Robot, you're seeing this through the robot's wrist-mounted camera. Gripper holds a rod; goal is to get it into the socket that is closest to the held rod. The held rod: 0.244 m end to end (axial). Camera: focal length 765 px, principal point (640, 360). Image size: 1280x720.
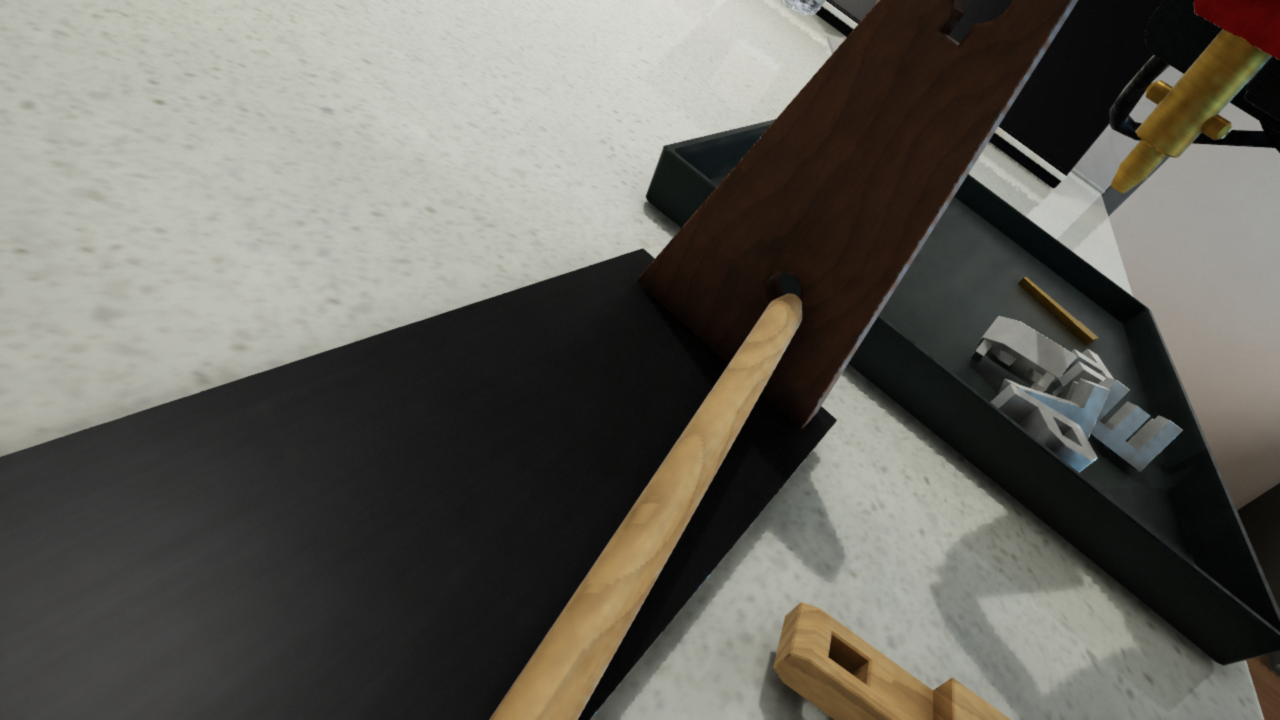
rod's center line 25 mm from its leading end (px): (760, 352)
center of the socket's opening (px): (782, 291)
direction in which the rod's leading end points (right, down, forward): [0.40, -0.45, 0.80]
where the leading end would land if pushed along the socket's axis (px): (796, 300)
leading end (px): (790, 303)
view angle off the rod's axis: 27°
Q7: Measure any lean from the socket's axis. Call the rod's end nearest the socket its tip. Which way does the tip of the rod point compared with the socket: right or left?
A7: Left
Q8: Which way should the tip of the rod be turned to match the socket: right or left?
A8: Right
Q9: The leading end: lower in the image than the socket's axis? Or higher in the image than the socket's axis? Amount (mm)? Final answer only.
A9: 2 mm lower
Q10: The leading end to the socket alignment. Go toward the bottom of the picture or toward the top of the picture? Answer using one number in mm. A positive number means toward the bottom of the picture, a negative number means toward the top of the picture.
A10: -2
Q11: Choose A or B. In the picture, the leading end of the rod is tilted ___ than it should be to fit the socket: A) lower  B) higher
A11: B
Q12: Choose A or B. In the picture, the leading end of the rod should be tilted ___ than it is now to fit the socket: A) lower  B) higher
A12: A
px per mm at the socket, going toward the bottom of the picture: 4.2
